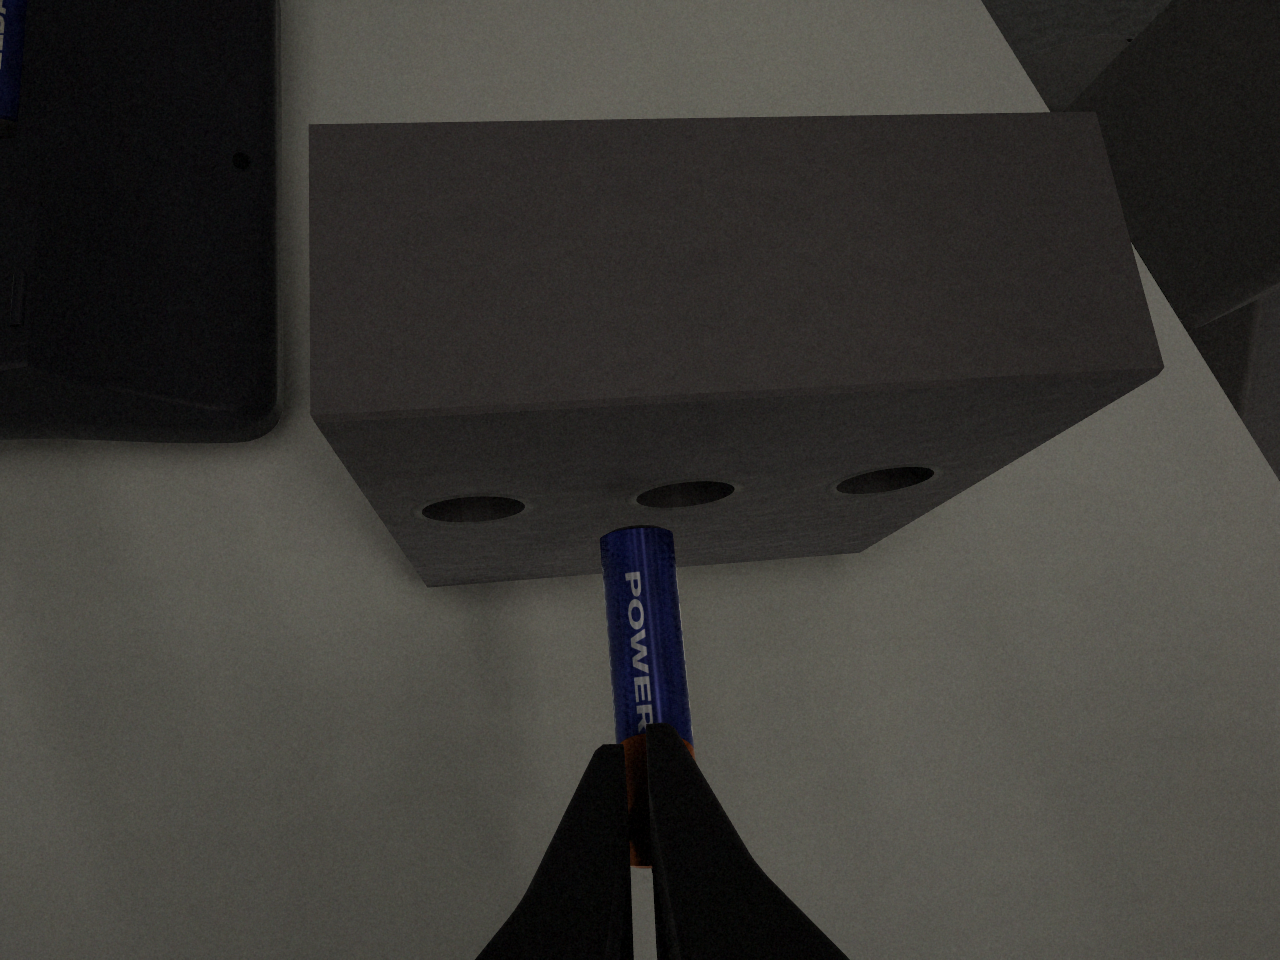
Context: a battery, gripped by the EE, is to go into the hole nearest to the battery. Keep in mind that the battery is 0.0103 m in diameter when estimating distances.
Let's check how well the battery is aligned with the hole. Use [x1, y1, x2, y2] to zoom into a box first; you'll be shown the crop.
[480, 400, 850, 770]
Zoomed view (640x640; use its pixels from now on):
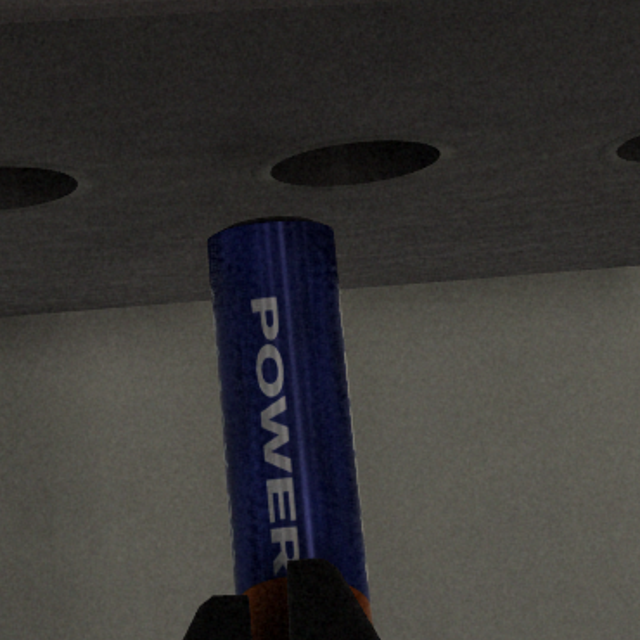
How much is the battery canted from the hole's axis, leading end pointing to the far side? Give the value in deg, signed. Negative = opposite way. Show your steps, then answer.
If it were straight, the battery would be seen about 78° from end-on
It's seen about 77° from end-on
Its rear end leans 78 - 77 = 1° to the near side, so its leading end points to the far side
Final answer: 1
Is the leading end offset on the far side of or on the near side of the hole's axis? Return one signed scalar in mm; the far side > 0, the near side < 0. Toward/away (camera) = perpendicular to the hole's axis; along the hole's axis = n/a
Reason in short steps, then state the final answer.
Leading end at (269, 226), hole at (355, 164)
Gap along the axis ≈ 6.3 mm
Pushed straight in, it lands at (262, 152)
Its miss has a component of 21.9 px to the near side
Scale that way ≈ 2.96 px/mm
Offset = 21.9 / 2.96 = 7.4 mm
Final answer: -7.4
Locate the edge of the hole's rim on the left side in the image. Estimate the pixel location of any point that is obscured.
(270, 173)
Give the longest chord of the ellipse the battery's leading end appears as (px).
126 px
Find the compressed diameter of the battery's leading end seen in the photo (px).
28 px
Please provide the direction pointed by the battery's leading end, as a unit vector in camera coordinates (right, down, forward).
[-0.09, -0.96, 0.27]
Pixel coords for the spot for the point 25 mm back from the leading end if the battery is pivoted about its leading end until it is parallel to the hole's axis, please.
(301, 542)
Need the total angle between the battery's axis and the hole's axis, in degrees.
1 deg
